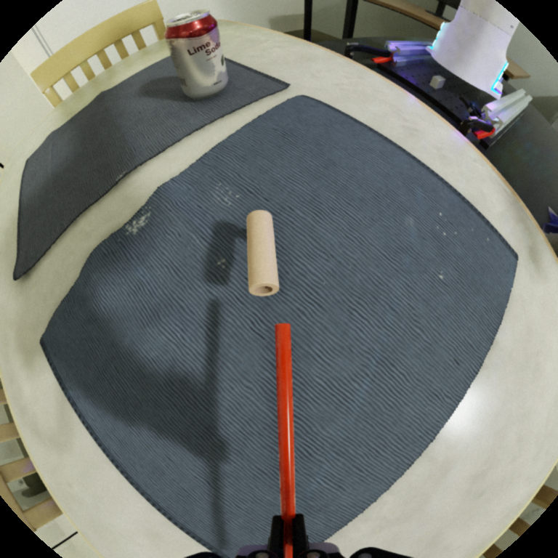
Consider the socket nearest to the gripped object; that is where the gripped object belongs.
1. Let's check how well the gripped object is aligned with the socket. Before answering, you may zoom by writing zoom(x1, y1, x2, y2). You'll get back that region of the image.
zoom(200, 240, 360, 400)
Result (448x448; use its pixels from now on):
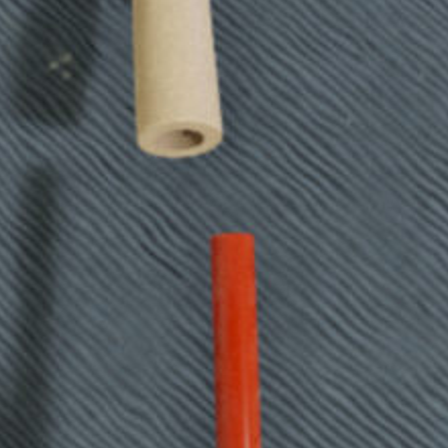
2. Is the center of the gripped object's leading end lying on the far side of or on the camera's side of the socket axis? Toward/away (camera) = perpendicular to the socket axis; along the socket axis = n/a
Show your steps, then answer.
Leading end at (232, 235), socket at (179, 140)
Gap along the axis ≈ 21.8 mm
Pushed straight in, it lands at (220, 121)
Its miss has a component of 15.4 px towards the camera
Scale that way ≈ 2.3 px/mm
Offset = 15.4 / 2.3 = 6.7 mm
=> camera's side
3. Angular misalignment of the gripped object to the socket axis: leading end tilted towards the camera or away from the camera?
towards
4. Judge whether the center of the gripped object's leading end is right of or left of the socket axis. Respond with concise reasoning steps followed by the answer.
Leading end at (232, 235), socket at (179, 140)
Gap along the axis ≈ 21.8 mm
Pushed straight in, it lands at (220, 121)
Its miss has a component of 42.0 px right
Scale that way ≈ 5.37 px/mm
Offset = 42.0 / 5.37 = 7.8 mm
=> right
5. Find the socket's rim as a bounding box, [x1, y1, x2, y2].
[155, 129, 204, 150]
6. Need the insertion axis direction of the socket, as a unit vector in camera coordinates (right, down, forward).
[-0.09, -0.89, 0.46]
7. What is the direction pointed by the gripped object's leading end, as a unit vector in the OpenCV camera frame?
[-0.03, -0.95, 0.31]
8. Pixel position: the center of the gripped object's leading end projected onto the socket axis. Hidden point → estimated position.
(188, 250)
